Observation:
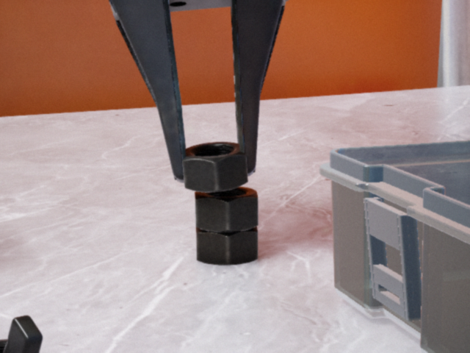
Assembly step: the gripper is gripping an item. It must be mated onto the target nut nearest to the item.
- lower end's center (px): (215, 183)
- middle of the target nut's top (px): (225, 191)
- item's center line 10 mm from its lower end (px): (213, 157)
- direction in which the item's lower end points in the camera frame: [0.08, 0.96, 0.28]
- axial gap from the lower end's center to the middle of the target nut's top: 4.1 mm
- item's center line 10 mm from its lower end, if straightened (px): (215, 156)
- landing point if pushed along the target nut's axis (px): (216, 193)

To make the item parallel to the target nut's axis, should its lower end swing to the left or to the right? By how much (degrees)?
4.1° left

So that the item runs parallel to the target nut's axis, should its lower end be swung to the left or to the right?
left

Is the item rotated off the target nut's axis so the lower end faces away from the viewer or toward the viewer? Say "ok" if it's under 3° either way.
away

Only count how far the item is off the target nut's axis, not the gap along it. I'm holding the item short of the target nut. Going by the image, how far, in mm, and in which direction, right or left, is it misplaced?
3.7 mm, left

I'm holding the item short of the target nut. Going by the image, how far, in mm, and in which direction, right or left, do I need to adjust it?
3.7 mm, right

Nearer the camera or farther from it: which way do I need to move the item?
Farther from it.
